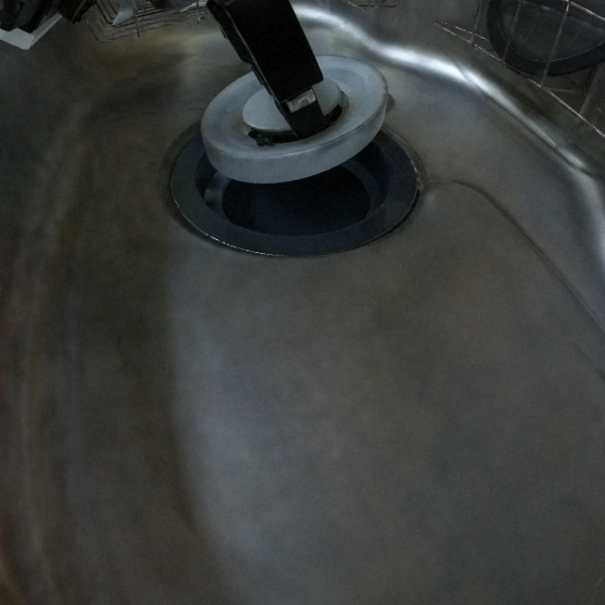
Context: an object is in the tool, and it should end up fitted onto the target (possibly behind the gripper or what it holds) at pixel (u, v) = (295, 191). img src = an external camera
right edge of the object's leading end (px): (384, 101)
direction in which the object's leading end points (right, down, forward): [0.21, 0.54, 0.81]
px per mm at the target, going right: 1.3
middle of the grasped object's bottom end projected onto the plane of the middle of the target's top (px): (291, 170)
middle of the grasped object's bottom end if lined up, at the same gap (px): (296, 136)
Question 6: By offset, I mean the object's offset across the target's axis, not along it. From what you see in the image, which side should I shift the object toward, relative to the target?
The right
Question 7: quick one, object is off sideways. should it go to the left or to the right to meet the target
to the right
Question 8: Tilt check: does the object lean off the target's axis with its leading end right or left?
right
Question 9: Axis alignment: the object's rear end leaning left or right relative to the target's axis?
left
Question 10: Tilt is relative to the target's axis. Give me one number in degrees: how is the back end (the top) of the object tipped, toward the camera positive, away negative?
+5.9°
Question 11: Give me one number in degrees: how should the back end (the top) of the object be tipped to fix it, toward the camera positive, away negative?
-5.9°
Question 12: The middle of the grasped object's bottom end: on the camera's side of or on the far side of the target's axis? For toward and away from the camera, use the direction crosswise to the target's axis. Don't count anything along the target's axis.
far side
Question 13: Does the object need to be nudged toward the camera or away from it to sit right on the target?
Toward it
